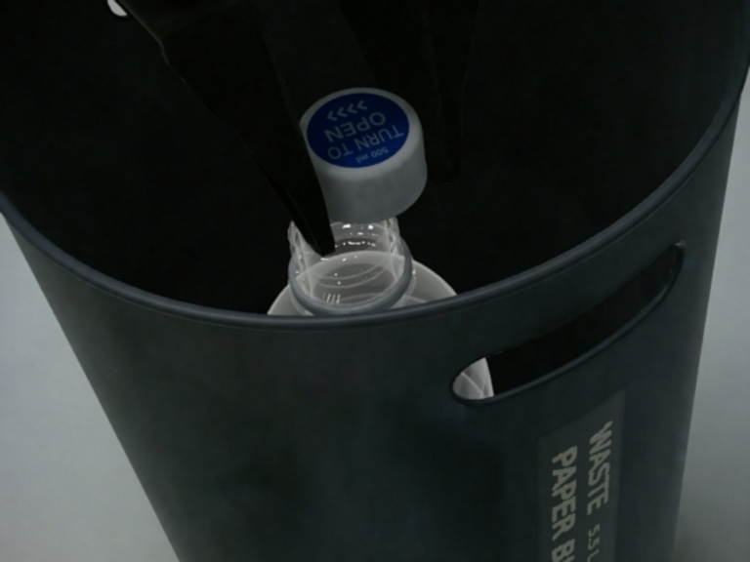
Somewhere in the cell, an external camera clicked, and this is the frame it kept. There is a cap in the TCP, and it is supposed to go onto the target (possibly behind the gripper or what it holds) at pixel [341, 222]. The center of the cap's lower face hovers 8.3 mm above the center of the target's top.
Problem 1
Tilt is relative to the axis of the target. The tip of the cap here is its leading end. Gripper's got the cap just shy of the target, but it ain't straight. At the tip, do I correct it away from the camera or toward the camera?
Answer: Toward
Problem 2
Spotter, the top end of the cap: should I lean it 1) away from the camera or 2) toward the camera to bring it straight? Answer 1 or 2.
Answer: 1
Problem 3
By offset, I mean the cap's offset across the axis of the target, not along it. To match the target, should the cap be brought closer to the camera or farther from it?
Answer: Closer
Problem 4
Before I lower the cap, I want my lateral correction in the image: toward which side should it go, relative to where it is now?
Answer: The left.
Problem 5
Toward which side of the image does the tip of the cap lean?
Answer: Left
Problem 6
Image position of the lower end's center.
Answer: (363, 176)
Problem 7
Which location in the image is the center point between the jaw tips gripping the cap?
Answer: (364, 204)
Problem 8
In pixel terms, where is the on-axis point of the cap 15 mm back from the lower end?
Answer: (358, 134)
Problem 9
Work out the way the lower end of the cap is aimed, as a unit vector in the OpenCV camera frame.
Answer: [0.08, 0.62, 0.78]
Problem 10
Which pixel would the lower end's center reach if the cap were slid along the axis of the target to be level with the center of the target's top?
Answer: (367, 199)
